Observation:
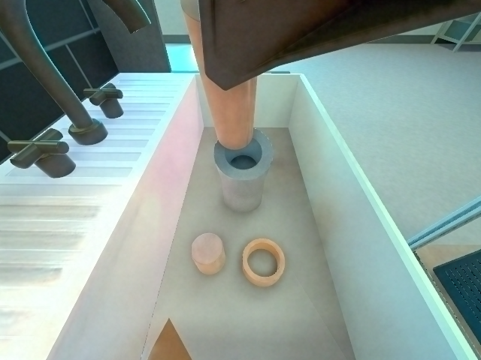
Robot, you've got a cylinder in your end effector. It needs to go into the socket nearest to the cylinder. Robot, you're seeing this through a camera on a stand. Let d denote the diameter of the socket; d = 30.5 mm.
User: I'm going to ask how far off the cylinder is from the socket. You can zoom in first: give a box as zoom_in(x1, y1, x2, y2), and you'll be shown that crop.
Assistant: zoom_in(160, 60, 310, 210)
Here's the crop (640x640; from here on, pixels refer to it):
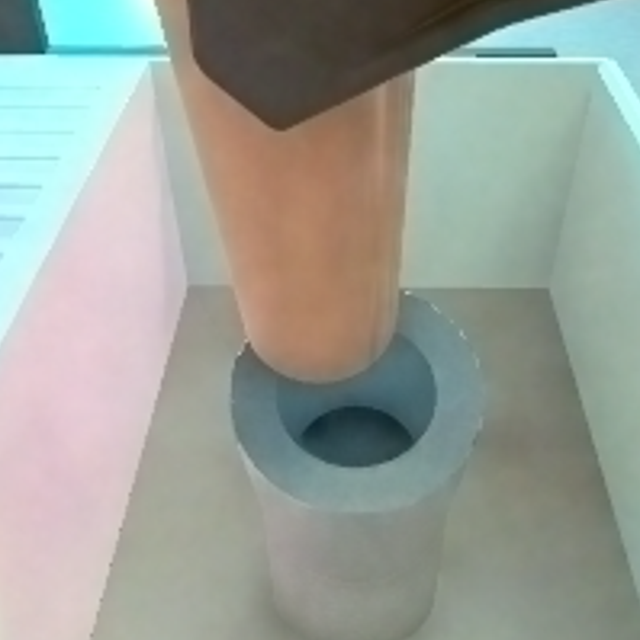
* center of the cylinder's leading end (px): (320, 313)
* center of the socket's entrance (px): (356, 392)
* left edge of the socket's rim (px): (275, 395)
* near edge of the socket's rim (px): (359, 467)
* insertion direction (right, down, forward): [0.01, 0.30, 0.96]
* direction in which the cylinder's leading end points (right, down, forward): [0.02, 0.29, 0.96]
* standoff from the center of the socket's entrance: 1 mm
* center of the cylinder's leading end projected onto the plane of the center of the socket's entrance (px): (320, 317)
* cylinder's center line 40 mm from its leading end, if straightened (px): (308, 164)
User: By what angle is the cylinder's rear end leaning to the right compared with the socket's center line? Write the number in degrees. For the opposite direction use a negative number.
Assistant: -1
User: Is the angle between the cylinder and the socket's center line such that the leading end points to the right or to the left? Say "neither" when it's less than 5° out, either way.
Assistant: neither
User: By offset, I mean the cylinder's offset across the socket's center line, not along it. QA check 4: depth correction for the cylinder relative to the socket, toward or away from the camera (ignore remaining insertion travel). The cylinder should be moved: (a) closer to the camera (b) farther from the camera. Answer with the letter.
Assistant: a
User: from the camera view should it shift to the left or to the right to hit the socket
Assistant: to the right
